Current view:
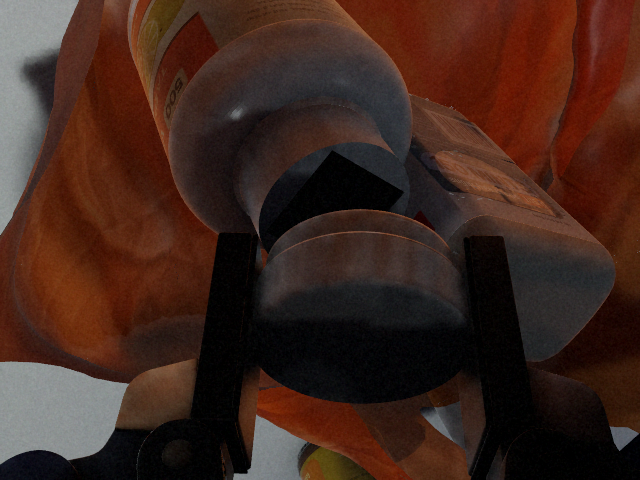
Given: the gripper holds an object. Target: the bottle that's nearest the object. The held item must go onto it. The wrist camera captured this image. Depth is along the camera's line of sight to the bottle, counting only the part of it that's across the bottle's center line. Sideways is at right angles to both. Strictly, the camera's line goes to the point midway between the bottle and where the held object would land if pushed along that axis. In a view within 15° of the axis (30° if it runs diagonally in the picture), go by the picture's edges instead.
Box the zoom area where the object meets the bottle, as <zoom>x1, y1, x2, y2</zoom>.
<zoom>150, 50, 470, 370</zoom>
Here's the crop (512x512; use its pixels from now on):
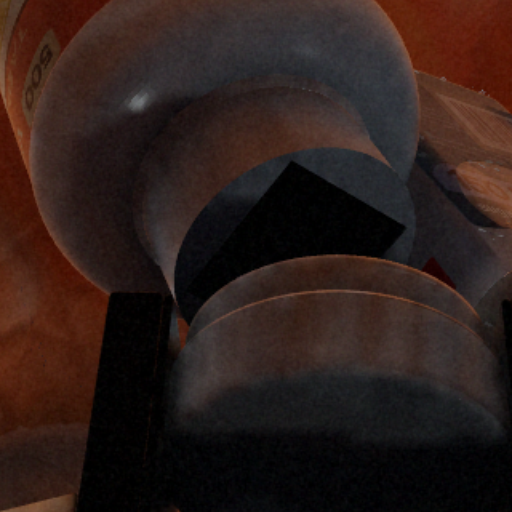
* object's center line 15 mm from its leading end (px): (335, 466)
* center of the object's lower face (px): (335, 360)
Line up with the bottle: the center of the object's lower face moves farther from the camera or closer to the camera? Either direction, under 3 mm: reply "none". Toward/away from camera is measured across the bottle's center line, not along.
closer
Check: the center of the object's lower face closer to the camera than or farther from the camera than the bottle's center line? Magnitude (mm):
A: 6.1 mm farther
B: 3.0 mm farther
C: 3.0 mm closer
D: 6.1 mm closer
A
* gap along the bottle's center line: 12.0 mm
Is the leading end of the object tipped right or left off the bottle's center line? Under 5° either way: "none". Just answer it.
right
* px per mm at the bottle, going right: 8.1
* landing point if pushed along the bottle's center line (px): (299, 298)
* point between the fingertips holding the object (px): (335, 340)
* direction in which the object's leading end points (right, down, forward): [0.04, -0.75, 0.66]
